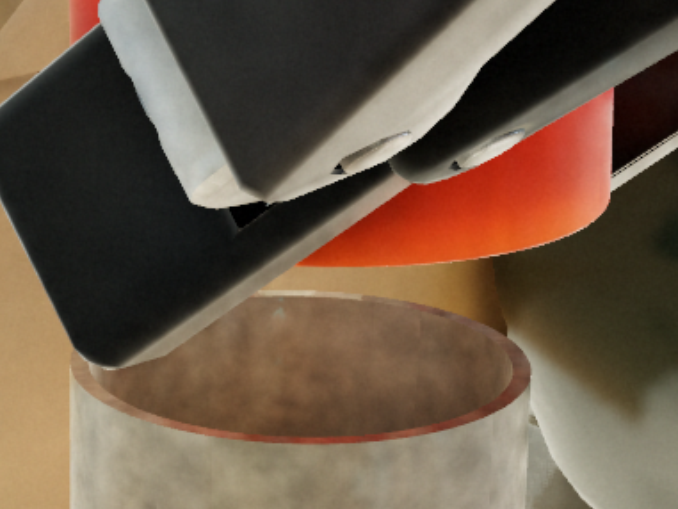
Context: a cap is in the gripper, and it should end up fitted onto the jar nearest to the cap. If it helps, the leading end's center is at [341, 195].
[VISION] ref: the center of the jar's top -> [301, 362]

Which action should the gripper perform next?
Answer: Move the cap 3.0 mm to the left and 2.4 mm away from the viewer. Then push it straight on.
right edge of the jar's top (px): [533, 368]
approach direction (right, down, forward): [-0.03, 0.93, 0.36]
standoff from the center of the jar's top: 15.0 mm
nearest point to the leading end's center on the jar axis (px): [305, 185]
